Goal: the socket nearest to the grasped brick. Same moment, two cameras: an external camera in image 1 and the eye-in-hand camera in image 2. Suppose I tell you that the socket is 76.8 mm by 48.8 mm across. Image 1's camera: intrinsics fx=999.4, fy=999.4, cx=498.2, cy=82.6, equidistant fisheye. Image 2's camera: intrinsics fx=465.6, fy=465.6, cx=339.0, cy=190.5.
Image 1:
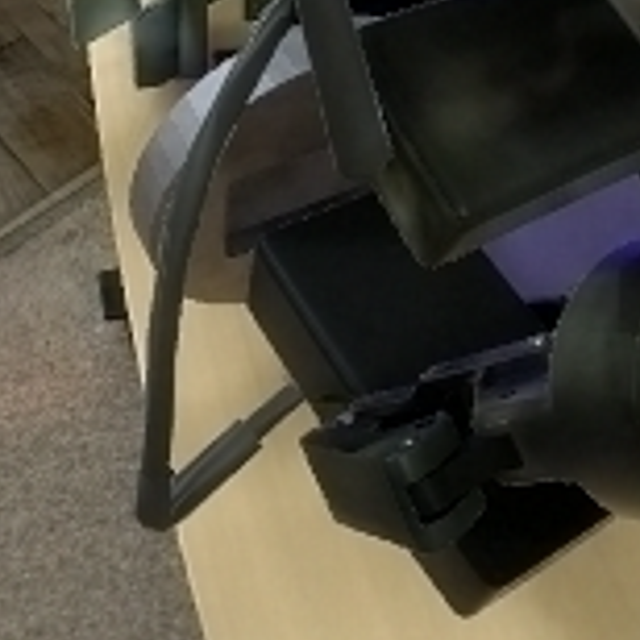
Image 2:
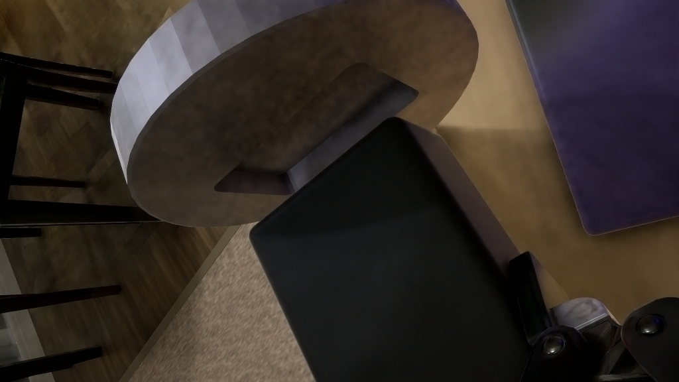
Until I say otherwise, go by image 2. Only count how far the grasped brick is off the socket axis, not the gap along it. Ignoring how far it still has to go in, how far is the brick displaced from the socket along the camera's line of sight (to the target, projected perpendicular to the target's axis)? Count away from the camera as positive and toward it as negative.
+7.6 mm

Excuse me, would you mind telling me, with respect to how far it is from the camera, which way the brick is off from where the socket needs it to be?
Too far from the camera

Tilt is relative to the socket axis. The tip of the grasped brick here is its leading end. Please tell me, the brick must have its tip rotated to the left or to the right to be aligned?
To the right.

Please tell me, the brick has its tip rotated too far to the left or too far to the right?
Too far to the left.

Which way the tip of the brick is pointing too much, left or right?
It points too much to the left.

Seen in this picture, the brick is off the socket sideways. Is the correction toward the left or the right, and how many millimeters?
Toward the left, 2.3 mm

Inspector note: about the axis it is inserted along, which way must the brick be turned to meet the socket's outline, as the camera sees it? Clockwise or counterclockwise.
counterclockwise

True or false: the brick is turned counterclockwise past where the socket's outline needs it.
False
